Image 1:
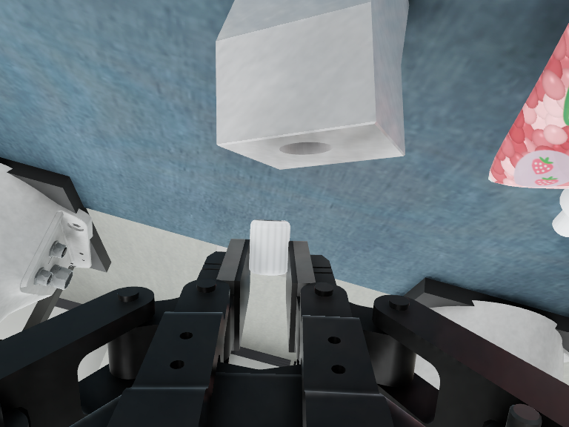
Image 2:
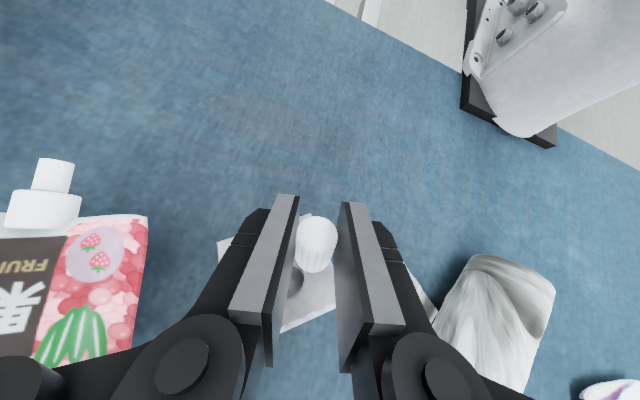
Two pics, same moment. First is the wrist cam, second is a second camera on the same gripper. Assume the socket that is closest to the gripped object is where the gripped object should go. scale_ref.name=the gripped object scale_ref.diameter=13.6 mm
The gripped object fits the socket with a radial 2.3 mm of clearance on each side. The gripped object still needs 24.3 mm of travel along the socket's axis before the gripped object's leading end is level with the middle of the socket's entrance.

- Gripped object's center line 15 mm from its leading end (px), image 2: [316, 236]
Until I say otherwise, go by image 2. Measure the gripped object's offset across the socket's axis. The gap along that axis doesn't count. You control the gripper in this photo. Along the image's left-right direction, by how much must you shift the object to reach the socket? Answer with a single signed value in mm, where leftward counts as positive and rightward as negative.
+12.9 mm
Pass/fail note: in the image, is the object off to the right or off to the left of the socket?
Off to the right
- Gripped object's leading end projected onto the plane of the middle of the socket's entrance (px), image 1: [269, 151]
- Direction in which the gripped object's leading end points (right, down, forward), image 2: [-0.11, 0.65, 0.75]
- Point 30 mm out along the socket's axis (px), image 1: [308, 235]
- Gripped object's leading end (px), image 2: [312, 256]
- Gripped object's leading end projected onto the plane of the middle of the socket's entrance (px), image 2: [311, 273]
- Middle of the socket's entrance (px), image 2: [284, 277]
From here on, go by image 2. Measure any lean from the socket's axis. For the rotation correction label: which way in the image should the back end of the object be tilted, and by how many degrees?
Left, 4°
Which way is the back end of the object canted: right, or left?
It's canted right.
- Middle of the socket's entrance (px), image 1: [305, 148]
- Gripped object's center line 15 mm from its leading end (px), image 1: [268, 263]
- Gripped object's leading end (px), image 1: [270, 220]
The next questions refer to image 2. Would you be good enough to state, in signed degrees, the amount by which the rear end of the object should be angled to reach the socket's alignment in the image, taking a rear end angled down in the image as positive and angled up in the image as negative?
+6°
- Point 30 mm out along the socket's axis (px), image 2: [276, 256]
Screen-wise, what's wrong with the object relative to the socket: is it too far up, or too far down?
It's too far up on the screen.
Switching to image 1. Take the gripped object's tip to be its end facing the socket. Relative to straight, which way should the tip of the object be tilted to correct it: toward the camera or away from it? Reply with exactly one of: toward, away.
away
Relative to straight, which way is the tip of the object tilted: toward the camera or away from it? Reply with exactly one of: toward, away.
toward
